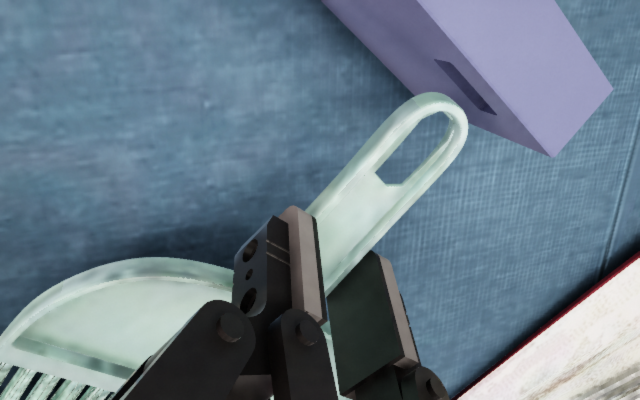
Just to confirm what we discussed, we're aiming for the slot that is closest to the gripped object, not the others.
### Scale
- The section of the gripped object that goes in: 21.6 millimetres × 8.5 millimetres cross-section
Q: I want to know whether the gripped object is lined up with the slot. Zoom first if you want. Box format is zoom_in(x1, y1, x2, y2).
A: zoom_in(250, 0, 590, 340)
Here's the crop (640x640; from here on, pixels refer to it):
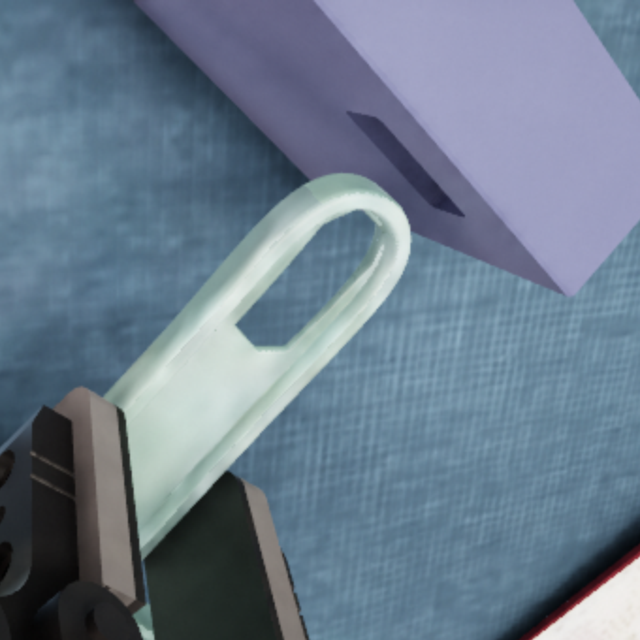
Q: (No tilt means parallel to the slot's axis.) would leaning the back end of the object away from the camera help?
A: no
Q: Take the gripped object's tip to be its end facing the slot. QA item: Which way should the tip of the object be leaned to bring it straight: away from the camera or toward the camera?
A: The tip should be leaned 13° away from the camera.
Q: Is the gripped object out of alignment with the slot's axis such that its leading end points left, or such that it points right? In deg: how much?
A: 2° right
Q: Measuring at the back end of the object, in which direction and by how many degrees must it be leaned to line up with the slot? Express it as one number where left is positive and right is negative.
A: -2°
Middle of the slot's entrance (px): [406, 165]
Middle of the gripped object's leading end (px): [385, 192]
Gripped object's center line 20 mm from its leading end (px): [289, 298]
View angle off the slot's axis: 76°
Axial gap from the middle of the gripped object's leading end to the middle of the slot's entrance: 4.6 mm
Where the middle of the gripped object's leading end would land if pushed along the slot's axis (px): [407, 166]
